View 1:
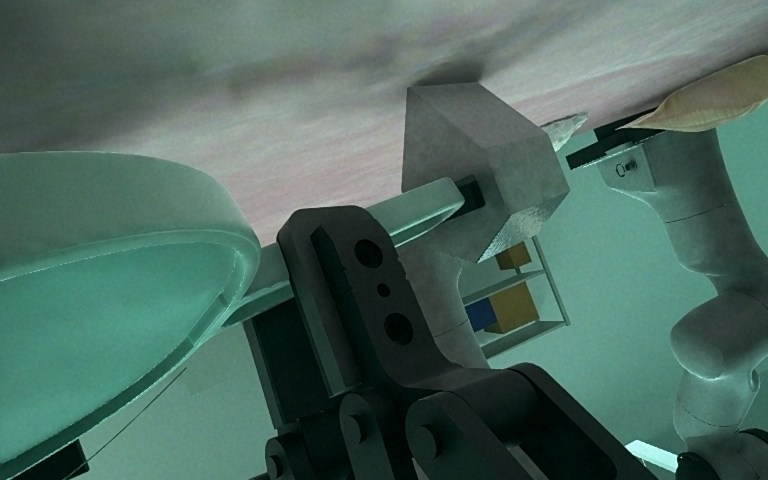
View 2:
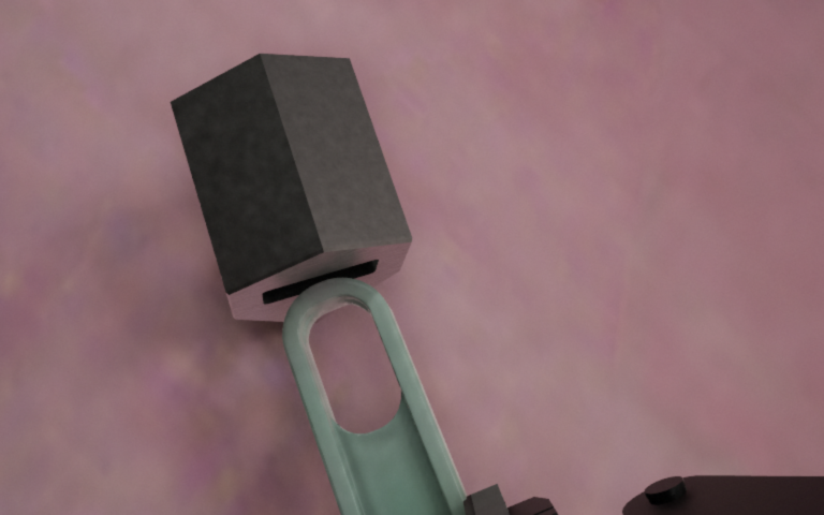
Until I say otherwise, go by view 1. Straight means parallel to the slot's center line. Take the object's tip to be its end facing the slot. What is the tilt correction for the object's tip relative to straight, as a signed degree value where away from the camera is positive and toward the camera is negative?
+2°
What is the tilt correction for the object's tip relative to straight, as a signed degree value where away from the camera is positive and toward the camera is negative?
+2°
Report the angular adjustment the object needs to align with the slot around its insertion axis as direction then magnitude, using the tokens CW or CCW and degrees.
CW 13
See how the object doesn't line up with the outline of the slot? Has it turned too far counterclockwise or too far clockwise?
counterclockwise
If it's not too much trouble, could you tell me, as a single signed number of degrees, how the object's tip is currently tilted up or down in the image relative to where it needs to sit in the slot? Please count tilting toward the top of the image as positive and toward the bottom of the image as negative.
+4°
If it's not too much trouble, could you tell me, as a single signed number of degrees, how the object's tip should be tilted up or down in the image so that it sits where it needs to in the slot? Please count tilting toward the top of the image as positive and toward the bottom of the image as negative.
-4°
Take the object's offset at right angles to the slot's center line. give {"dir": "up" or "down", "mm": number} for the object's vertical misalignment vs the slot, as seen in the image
{"dir": "up", "mm": 0.7}
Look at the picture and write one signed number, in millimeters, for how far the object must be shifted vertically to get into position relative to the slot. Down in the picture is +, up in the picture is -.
+0.7 mm
